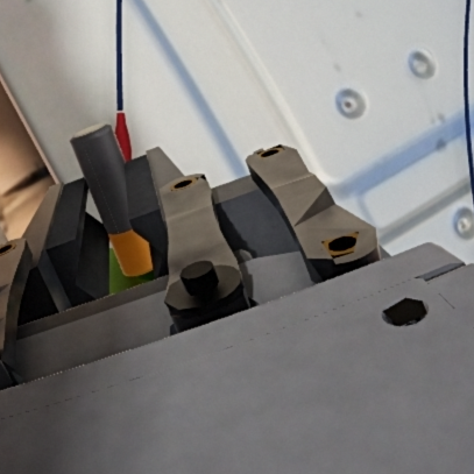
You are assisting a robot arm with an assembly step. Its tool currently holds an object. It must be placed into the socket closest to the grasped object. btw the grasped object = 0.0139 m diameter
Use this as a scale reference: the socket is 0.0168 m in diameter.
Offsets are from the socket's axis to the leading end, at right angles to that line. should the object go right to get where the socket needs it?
yes

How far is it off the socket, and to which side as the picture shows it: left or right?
4.5 mm to the left

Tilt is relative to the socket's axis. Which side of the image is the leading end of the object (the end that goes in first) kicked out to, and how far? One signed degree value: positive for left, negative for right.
-3°

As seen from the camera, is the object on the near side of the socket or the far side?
near

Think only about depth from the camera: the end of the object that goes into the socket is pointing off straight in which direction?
Toward the camera
